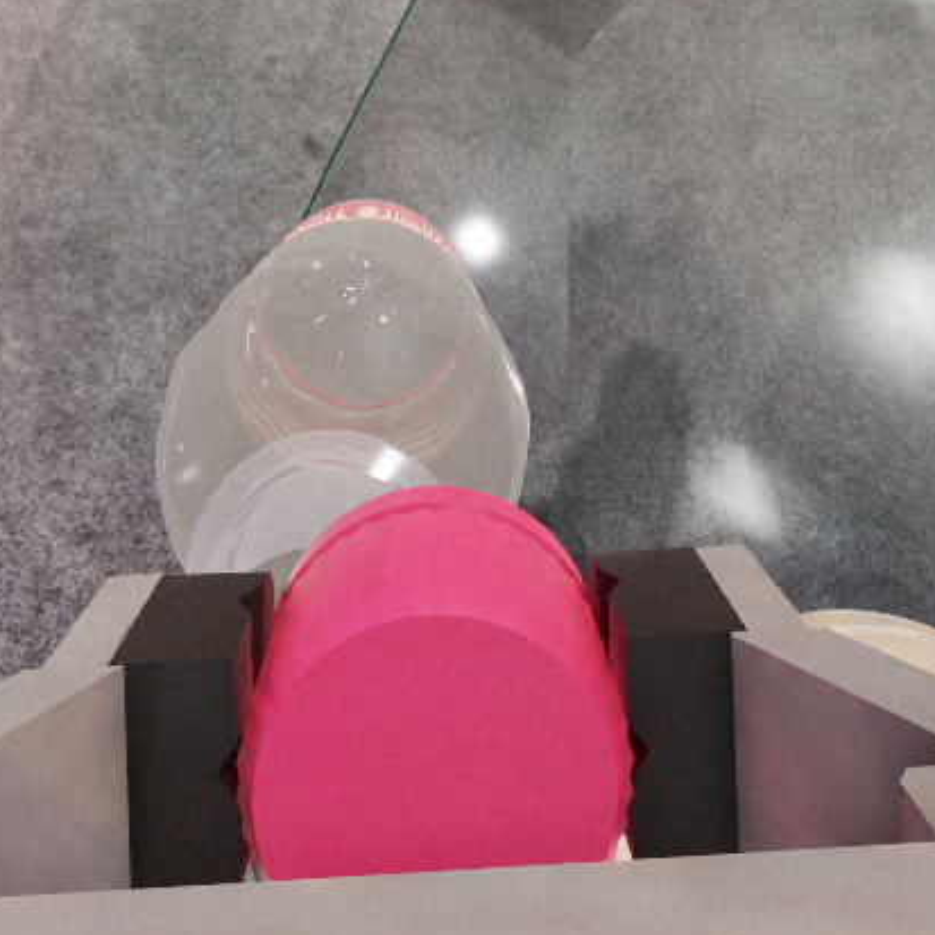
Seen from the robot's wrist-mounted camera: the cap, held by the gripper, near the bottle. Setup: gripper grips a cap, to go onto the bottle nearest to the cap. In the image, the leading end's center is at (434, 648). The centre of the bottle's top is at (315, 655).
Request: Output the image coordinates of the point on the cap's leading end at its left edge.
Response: (271, 646)
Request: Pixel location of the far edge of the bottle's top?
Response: (312, 785)
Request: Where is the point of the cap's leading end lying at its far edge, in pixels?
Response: (430, 811)
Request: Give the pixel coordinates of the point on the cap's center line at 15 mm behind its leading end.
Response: (435, 757)
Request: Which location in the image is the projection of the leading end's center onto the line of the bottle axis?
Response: (311, 683)
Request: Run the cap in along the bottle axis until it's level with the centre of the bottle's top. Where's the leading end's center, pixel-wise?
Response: (432, 622)
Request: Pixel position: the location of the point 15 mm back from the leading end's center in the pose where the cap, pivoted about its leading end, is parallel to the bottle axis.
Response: (444, 756)
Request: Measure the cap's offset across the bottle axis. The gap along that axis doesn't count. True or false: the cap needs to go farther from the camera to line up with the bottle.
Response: True
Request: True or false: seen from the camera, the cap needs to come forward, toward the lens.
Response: False
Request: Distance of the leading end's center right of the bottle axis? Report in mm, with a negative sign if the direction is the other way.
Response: 11.5
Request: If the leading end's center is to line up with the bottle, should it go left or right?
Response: Left
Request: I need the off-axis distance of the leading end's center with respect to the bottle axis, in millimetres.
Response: 12.0 mm
